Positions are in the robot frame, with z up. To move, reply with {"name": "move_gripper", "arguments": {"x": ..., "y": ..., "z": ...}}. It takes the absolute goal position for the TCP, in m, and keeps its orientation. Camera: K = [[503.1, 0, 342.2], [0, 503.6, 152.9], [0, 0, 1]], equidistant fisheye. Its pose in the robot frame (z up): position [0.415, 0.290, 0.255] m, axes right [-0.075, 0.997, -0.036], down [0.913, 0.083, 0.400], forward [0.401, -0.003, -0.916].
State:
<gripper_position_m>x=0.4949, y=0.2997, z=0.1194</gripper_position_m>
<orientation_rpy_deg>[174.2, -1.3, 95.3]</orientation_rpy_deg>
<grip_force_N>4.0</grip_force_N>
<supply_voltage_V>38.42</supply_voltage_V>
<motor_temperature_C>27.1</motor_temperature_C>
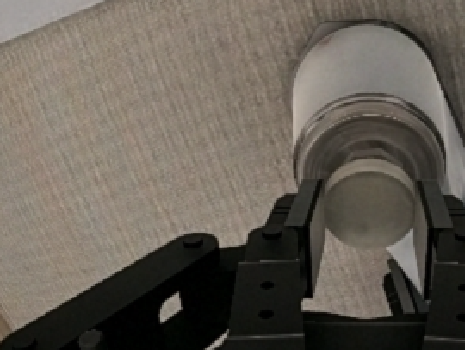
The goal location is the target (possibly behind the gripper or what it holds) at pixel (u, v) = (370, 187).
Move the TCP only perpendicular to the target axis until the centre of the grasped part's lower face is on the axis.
{"name": "move_gripper", "arguments": {"x": 0.4931, "y": 0.2999, "z": 0.1194}}
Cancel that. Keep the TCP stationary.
{"name": "move_gripper", "arguments": {"x": 0.4949, "y": 0.2997, "z": 0.1194}}
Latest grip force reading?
4.0 N
